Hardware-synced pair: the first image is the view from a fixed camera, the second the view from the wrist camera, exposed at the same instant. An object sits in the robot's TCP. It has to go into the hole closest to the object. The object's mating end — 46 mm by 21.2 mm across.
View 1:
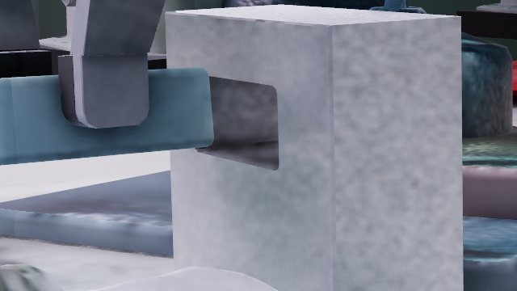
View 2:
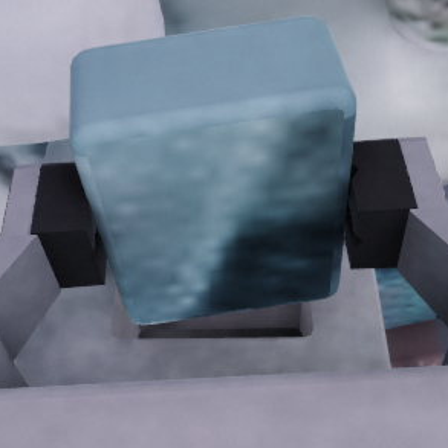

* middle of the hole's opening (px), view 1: [233, 120]
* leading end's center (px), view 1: [176, 109]
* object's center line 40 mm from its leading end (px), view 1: [42, 119]
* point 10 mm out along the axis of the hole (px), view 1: [202, 123]
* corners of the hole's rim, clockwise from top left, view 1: [191, 73], [277, 86], [279, 171], [194, 151]
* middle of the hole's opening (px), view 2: [210, 295]
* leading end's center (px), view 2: [228, 274]
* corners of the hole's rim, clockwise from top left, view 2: [118, 257], [306, 253], [314, 337], [109, 339]
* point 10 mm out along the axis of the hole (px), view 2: [208, 272]
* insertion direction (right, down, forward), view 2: [0.09, 0.69, 0.72]
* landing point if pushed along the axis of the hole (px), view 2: [231, 309]
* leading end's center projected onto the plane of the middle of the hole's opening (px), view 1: [224, 104]
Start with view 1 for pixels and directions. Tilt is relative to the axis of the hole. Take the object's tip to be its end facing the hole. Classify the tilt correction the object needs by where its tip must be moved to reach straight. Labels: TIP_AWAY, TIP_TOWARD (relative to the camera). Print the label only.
TIP_TOWARD
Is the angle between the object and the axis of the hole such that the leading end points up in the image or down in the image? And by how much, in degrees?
down, 1.1°
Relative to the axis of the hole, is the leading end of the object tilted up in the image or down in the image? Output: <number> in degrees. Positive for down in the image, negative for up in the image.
1.1
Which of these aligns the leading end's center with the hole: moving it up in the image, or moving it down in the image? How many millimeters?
down, 4.6 mm
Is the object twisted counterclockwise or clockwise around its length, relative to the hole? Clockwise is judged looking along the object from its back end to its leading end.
counterclockwise
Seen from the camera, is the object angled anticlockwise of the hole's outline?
Yes
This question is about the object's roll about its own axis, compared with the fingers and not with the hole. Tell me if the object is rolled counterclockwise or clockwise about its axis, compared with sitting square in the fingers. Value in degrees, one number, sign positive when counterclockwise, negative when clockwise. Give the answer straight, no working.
4.9
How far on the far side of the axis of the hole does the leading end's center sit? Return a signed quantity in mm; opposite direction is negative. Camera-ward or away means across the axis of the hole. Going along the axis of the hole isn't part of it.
4.3
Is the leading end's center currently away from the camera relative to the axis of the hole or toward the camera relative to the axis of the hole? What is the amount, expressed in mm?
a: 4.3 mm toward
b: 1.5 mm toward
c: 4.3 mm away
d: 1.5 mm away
c
